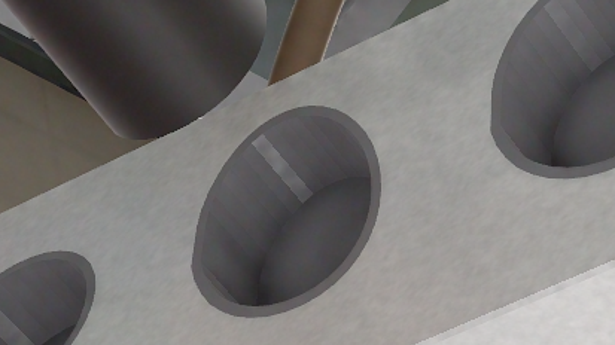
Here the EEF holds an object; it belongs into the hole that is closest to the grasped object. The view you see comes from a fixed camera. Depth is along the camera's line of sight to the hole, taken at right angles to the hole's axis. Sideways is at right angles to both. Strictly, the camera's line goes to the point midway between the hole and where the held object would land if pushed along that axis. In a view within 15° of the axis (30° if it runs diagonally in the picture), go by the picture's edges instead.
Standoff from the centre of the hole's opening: 25.5 mm
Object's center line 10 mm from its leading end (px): [151, 10]
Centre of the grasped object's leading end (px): [191, 58]
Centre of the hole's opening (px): [286, 207]
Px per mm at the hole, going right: 6.4
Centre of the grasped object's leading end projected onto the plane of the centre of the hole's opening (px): [283, 167]

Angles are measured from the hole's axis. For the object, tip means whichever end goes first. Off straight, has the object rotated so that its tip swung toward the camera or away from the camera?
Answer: Toward the camera

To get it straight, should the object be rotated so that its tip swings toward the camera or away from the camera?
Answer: Away from the camera

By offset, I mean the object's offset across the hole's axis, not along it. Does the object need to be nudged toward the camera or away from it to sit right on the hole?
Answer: Toward it

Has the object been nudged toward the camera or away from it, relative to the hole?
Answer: Away from it
